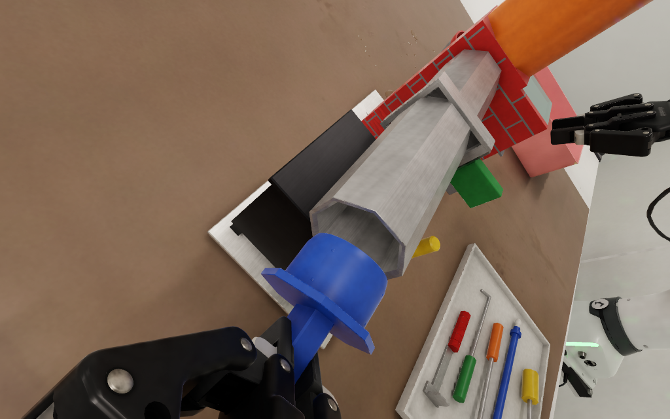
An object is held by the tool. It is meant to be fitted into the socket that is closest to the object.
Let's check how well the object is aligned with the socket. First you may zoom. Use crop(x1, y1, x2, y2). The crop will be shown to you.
crop(220, 170, 460, 410)
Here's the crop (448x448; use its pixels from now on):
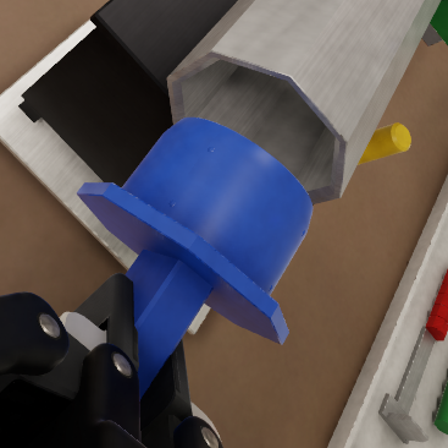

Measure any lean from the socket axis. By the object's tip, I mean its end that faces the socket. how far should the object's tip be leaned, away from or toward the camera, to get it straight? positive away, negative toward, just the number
+16°
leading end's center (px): [243, 168]
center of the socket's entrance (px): [251, 137]
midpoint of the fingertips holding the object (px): [121, 320]
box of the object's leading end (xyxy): [177, 115, 314, 218]
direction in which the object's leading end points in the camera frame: [0.56, -0.73, 0.40]
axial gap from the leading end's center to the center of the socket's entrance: 11 mm
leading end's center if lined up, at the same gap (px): [233, 162]
